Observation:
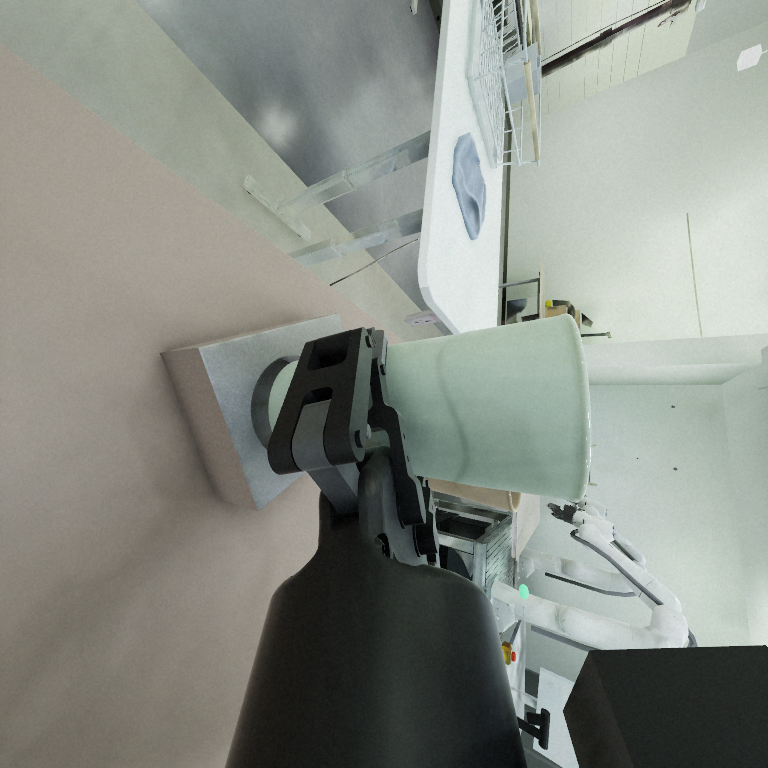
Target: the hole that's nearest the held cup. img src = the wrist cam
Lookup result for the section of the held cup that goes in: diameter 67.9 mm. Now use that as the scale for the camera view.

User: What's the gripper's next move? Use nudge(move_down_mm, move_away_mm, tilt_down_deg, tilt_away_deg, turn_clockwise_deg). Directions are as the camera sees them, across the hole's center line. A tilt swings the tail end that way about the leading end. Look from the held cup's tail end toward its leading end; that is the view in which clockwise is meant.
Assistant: nudge(-0.8, -0.1, 2, -9, 0)
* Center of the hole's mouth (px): (296, 406)
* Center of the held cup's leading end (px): (301, 407)
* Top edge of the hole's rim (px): (299, 355)
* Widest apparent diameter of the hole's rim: 103 px
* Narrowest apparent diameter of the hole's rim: 80 px
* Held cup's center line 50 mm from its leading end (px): (366, 407)
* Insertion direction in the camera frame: [-0.85, 0.01, 0.53]
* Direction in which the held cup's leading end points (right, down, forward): [-0.92, 0.04, 0.39]
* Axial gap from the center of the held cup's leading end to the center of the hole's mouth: 5.1 mm
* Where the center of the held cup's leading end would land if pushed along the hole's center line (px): (296, 407)
